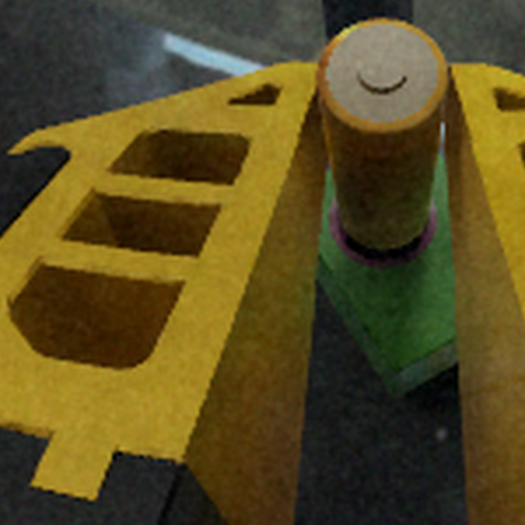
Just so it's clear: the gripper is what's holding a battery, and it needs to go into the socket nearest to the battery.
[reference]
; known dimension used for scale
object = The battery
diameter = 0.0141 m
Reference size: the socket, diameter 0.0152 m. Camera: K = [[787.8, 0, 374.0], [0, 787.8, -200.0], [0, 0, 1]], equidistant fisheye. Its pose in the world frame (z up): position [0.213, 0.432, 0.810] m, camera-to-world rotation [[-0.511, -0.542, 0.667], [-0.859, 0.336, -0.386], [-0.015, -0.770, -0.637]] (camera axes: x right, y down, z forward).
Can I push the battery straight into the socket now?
Not yet. Tilt the battery's upper end 3° further from the camera, pivoting on its lower end. Then slide it straight in.
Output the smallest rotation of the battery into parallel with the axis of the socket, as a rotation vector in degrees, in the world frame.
[2, 3, 0]
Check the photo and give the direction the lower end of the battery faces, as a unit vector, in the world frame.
[0.05, -0.03, -1.00]
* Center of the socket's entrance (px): (382, 218)
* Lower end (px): (384, 209)
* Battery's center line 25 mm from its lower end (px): (383, 153)
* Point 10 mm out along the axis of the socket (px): (382, 196)
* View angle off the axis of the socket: 20°
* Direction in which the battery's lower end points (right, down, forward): [0.01, 0.73, 0.68]
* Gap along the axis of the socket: 4.1 mm
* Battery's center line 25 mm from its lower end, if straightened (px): (383, 144)
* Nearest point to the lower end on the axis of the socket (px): (382, 209)
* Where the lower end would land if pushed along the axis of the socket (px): (384, 217)
